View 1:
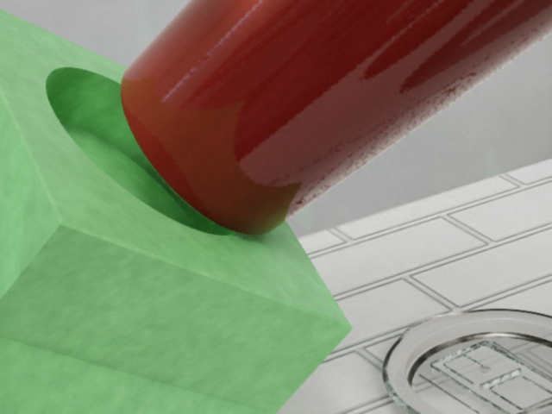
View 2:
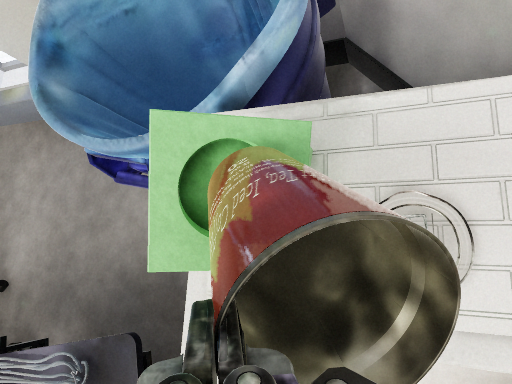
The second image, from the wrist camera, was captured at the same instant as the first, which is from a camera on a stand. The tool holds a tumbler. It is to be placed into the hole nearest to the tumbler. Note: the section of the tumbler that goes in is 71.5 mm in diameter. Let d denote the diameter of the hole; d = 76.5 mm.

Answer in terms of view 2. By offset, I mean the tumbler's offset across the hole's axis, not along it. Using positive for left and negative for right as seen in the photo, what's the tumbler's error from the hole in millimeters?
-16.6 mm
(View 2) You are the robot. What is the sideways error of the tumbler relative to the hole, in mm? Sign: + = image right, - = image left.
+16.6 mm
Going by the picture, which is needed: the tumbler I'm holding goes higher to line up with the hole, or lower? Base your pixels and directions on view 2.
higher
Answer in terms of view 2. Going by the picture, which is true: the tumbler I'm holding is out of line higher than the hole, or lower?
lower
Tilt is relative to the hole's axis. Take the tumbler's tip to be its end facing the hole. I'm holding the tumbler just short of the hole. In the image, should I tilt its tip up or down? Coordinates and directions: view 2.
Down
